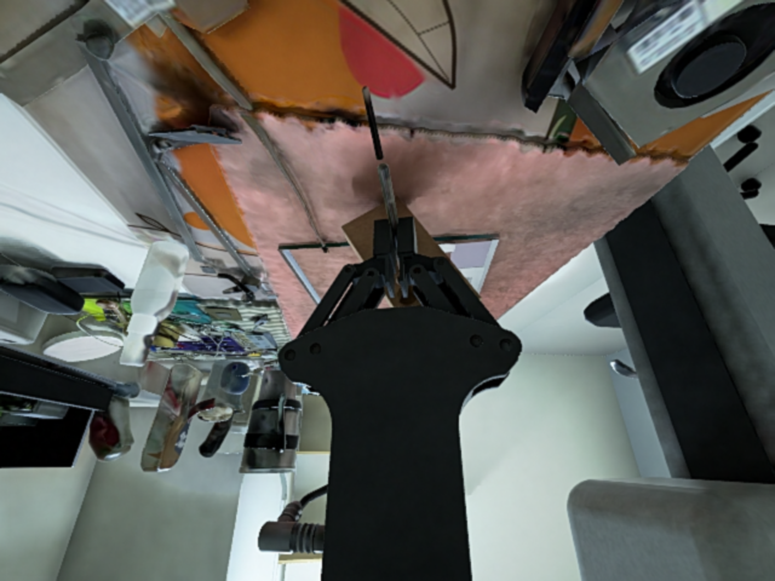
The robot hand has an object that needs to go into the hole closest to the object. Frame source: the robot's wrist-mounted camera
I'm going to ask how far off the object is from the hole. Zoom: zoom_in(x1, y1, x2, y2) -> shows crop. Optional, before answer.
zoom_in(330, 220, 460, 350)
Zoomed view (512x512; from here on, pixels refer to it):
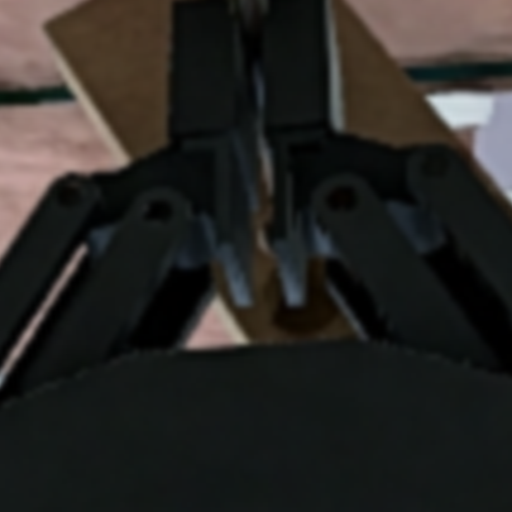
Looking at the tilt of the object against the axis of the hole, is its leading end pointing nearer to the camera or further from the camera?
nearer
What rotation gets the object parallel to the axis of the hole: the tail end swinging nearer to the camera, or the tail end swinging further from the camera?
nearer
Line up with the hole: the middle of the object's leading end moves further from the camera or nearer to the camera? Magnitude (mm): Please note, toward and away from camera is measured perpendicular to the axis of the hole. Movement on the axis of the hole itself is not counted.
nearer, 3 mm
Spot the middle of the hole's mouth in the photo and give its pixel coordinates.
[302, 295]
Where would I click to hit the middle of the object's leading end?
[292, 239]
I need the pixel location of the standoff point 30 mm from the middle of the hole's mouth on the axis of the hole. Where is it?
[282, 200]
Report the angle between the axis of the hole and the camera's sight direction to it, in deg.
26°
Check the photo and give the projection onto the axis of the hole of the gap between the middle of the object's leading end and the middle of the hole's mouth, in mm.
14 mm
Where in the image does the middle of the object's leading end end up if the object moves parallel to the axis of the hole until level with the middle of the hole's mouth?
[301, 280]
